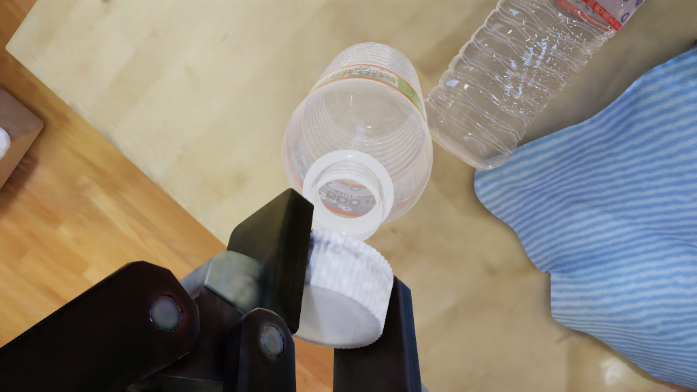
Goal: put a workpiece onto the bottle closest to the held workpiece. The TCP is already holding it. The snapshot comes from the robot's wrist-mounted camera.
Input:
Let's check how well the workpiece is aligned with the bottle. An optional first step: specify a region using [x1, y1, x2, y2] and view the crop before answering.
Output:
[210, 100, 500, 390]
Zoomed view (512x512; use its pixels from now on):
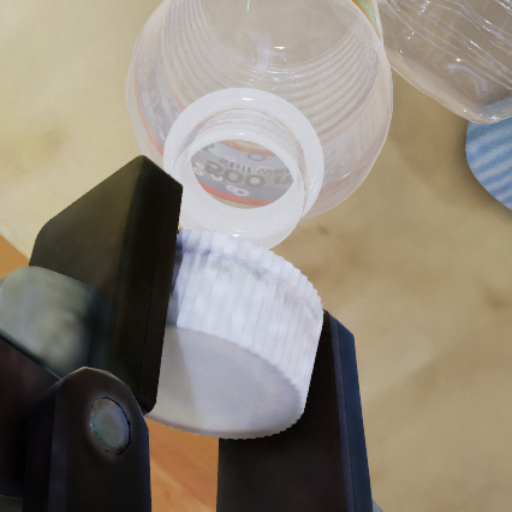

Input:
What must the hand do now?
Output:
Swing the workpiece's rear end 26° nearer to the camera, pivoting on its leading end. Shift the workpiece 1 mm to the left and 3 mm further from the camera. Then slide it straight on.
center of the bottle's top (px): (236,195)
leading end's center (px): (217,294)
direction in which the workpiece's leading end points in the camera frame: [0.21, -0.73, 0.65]
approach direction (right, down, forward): [0.10, -0.39, 0.91]
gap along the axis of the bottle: 40 mm
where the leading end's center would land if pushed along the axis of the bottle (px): (244,180)
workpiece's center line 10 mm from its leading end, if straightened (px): (208,334)
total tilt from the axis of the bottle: 26°
